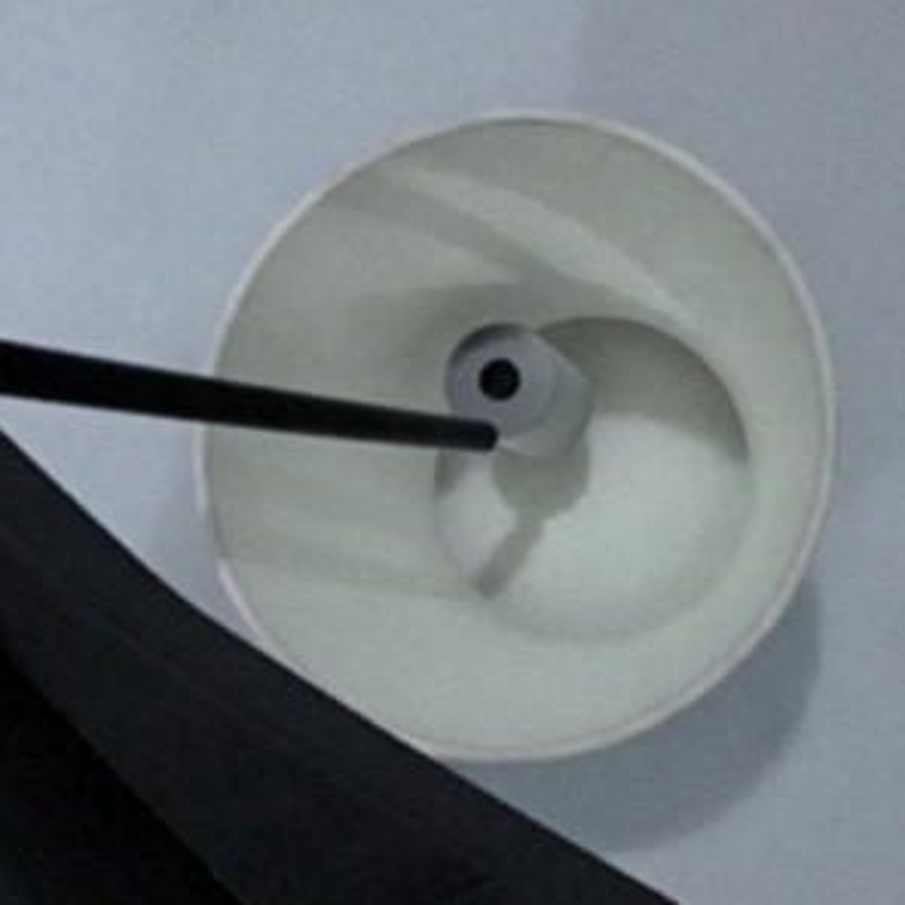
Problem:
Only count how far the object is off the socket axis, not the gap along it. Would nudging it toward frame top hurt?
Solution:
No
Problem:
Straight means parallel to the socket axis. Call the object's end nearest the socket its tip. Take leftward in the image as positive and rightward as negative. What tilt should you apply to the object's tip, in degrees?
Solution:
12.2°
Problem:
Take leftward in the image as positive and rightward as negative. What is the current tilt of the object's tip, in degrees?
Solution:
-12.2°
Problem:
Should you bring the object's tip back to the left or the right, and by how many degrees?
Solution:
The left, 12.2°
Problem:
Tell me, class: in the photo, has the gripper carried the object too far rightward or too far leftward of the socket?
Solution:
It has carried it too far leftward.
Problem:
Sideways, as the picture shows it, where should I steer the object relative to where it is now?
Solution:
Further right
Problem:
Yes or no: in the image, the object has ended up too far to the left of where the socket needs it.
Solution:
Yes
